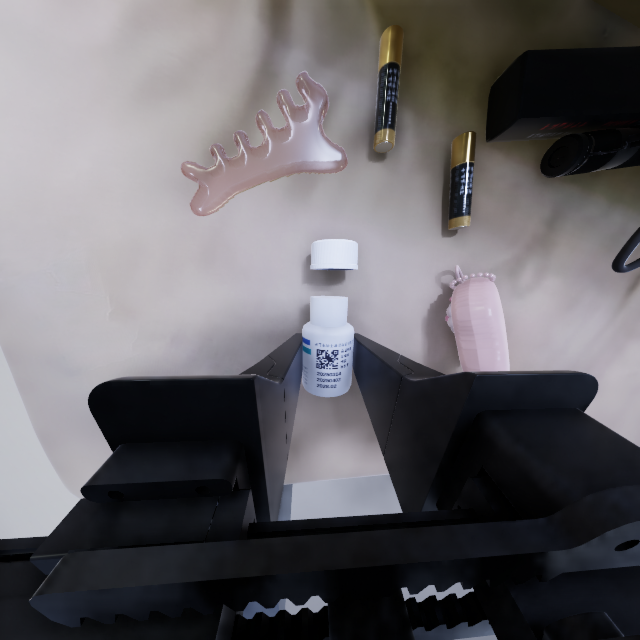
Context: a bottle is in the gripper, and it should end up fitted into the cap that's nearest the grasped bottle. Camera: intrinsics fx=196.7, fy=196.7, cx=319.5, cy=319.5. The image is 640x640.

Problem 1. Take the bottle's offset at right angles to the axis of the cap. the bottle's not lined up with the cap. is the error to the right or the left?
to the left
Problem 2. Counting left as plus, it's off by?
2.2 mm
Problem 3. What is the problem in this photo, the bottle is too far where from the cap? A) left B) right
A
